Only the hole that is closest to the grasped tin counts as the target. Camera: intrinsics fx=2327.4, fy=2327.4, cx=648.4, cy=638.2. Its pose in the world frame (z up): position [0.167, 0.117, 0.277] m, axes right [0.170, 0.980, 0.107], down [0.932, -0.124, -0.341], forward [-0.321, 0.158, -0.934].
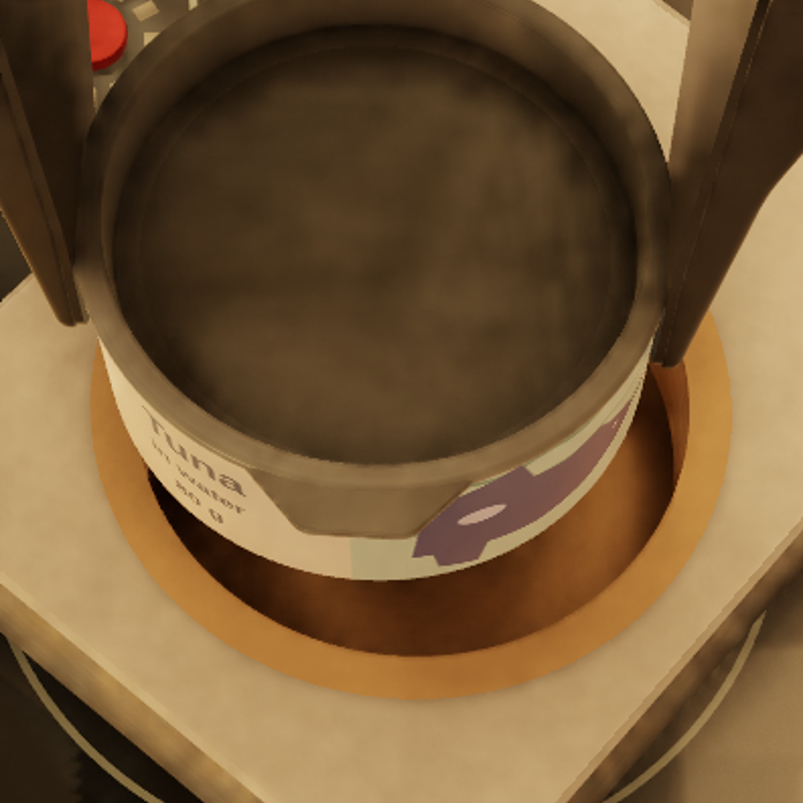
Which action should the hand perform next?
Shift the grasped tin 4 mm right and 5 mm to the near side. Then slide it straight in.

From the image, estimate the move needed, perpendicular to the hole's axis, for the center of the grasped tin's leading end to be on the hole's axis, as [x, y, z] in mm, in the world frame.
[5.4, 3.7, 0.0]

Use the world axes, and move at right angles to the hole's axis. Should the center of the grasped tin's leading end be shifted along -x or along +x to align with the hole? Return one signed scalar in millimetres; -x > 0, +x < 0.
-5

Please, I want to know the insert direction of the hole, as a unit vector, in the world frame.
[0.00, 0.00, -1.00]
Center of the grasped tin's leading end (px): (379, 329)
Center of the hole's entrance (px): (415, 396)
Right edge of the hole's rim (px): (689, 403)
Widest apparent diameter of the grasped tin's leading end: 541 px
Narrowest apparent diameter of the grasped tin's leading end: 483 px
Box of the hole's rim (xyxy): [135, 157, 687, 655]
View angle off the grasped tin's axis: 26°
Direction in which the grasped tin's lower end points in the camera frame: [-0.10, 0.32, 0.94]

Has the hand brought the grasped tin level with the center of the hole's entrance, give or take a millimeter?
No
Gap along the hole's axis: 8 mm
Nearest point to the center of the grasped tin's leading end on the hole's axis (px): (416, 365)
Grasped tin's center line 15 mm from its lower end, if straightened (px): (379, 268)
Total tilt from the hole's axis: 1°
